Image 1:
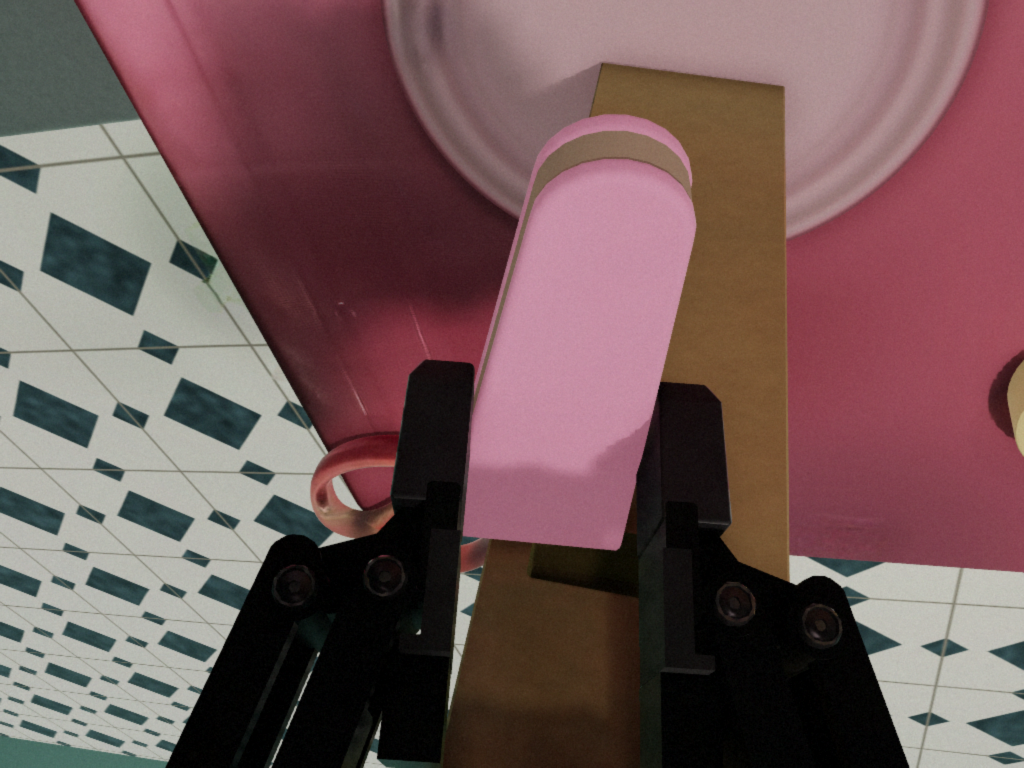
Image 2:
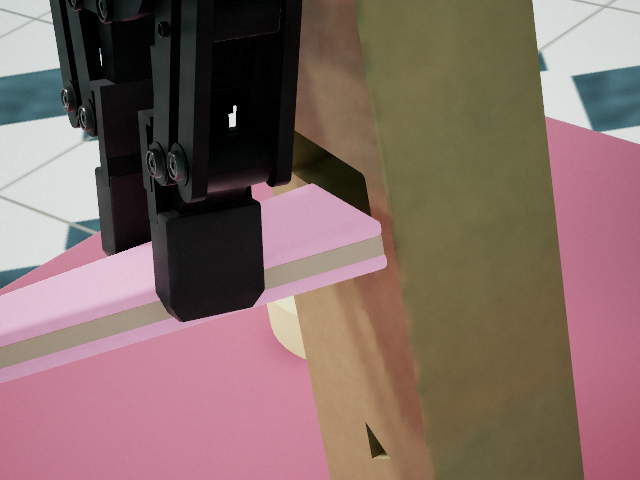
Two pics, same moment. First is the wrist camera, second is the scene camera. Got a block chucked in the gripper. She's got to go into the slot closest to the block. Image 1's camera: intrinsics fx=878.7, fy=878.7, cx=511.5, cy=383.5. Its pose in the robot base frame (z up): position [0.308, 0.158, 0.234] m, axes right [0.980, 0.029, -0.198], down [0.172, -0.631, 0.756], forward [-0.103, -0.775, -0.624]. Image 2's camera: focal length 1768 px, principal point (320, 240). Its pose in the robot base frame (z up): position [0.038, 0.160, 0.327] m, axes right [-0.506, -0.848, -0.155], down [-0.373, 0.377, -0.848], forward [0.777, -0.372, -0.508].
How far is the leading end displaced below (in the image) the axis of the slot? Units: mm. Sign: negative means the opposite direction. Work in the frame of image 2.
10.8
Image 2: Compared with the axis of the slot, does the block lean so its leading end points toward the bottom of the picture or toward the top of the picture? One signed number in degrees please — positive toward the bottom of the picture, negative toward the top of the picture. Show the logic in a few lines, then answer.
Leading end at (351, 223)
50 mm back along its center line: (106, 303)
If it were straight, that would be at (118, 326)
The difference has a component of 26.0 px toward the top of the picture
At about 5.5 px/mm, that's 26.0 / 5.5 = 4.7 mm
Its tail end leans asin(4.7 / 50) = 5° that way, so its leading end points toward the bottom of the picture
Final answer: 5
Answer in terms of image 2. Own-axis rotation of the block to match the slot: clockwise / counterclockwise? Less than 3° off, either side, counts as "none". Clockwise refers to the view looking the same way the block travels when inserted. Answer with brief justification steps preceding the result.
Across its leading end, its midline runs from (347, 199) to (355, 245)
Matched to the slot, that would run from (348, 200) to (353, 244)
So it's rolled about 8° counterclockwise
Final answer: clockwise
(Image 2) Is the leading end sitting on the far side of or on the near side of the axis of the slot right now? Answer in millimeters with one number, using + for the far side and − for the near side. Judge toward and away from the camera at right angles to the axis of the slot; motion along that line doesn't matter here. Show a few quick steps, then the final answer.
Image 2: leading end at (351, 223), slot at (326, 173)
Image 1: leading end at (531, 518), slot at (624, 562)
Let g be the gap along the axis, d the offset away from image 2's camera, and s the offset downward in image 2
s ≈ 10.8 mm
In image 2 it looks -0.7 mm out along the axis: 0.92 g + 0.39 d - 0.01 s = -0.7
In image 1 it looks -17.0 mm across the axis (right is positive): 0.78 d - 0.62 s = -17.0
Solving: g = 5.0 mm, d = -13.2 mm
Final answer: -13.2
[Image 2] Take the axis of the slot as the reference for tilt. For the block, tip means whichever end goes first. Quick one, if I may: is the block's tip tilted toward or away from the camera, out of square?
Toward
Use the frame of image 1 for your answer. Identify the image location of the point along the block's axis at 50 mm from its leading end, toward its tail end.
(581, 339)
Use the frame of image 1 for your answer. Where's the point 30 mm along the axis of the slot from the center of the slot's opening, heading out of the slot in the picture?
(651, 464)
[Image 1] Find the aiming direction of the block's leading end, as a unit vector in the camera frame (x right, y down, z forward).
[-0.11, 0.57, 0.81]
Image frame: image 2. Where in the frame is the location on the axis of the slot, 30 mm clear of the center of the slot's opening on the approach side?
(194, 230)
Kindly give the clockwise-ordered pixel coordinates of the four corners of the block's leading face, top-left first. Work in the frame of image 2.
(315, 180), (381, 220), (389, 268), (323, 225)
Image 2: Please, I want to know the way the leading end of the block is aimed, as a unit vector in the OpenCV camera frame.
[0.90, -0.29, 0.33]
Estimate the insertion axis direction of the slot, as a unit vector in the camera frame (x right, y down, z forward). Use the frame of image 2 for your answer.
[0.85, -0.38, 0.37]
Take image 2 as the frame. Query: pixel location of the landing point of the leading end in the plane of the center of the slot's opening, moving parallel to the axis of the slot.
(372, 213)
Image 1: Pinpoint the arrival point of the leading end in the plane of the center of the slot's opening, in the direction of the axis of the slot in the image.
(530, 533)
